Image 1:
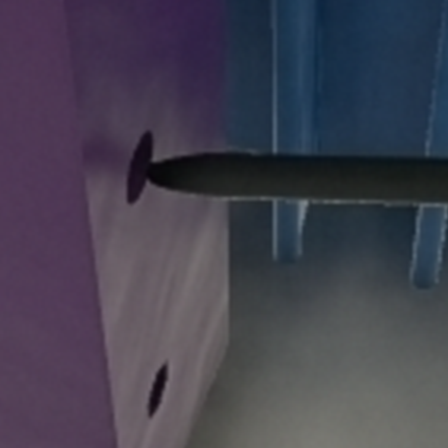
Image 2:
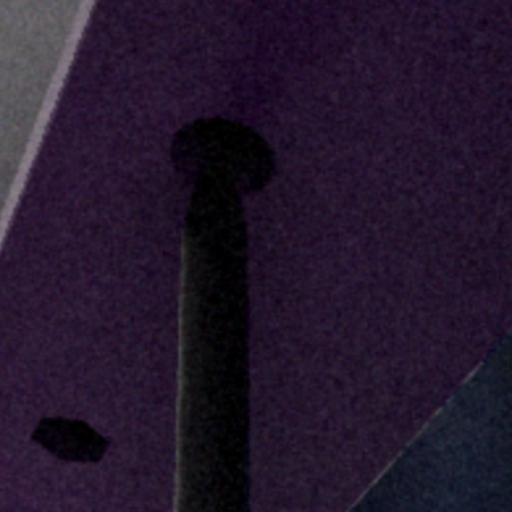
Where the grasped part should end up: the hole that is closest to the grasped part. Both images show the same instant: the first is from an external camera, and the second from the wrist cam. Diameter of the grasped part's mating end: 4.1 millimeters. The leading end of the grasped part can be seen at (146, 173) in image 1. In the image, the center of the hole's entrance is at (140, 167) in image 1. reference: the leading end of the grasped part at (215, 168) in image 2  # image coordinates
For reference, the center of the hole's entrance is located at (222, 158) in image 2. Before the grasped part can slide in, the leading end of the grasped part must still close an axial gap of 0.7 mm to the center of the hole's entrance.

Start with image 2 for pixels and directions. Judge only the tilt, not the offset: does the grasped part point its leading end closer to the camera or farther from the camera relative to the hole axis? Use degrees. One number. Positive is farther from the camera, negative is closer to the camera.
7.5
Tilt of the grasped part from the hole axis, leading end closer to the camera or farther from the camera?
farther
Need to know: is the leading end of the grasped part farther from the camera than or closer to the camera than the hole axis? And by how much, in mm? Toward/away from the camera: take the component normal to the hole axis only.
farther, 0.2 mm
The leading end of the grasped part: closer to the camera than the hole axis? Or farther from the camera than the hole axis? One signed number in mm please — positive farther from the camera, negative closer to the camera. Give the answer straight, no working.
0.2
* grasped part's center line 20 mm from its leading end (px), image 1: (367, 179)
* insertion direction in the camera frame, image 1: [-0.91, -0.26, 0.31]
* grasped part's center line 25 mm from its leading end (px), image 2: (212, 468)
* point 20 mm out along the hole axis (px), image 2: (155, 405)
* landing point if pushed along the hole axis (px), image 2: (217, 160)
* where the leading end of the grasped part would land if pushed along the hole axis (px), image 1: (139, 171)
